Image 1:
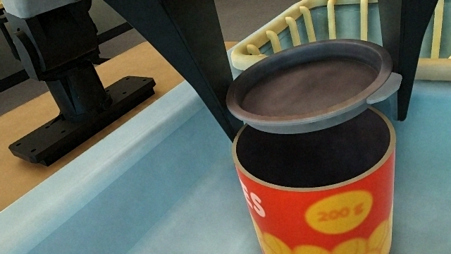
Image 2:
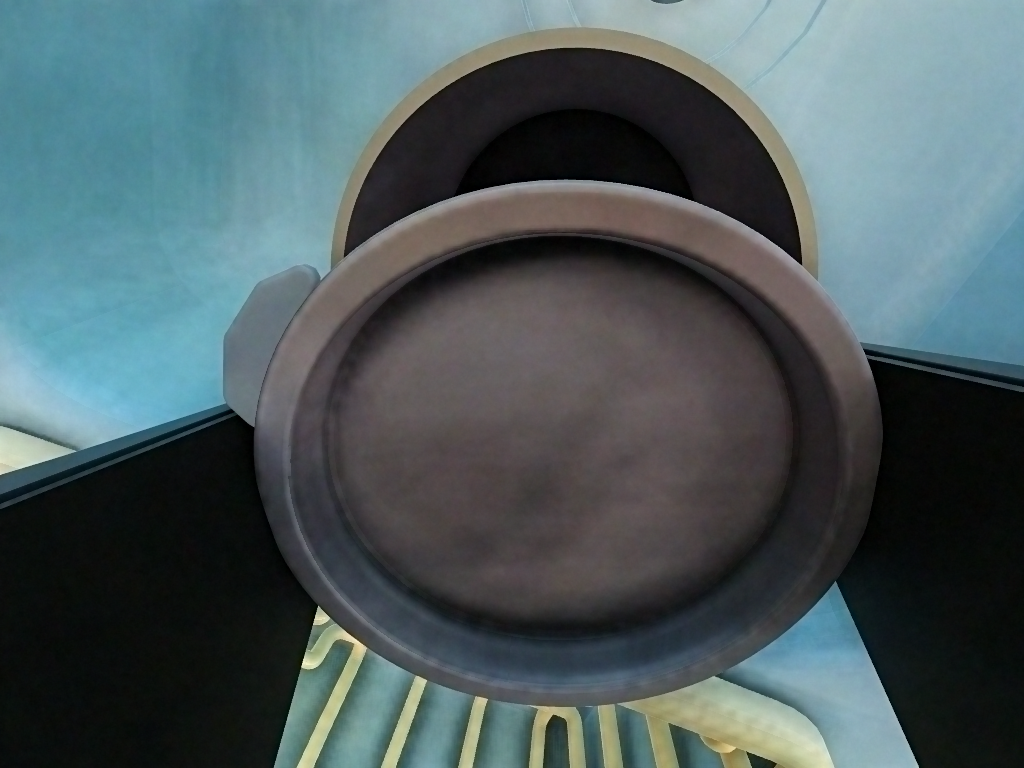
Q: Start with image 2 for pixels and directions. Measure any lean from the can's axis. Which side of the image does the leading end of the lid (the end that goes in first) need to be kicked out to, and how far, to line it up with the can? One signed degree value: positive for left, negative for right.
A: -5°

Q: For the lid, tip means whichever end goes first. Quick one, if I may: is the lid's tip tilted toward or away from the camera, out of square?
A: Away

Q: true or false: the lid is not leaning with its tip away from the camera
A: false

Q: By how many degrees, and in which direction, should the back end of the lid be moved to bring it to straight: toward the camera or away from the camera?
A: 3°, away from the camera

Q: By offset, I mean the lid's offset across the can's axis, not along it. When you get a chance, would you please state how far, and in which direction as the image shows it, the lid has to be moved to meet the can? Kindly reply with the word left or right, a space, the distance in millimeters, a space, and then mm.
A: left 1.9 mm

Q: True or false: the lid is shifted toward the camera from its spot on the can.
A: False

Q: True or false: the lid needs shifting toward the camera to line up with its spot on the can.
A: True

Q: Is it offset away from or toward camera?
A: Away
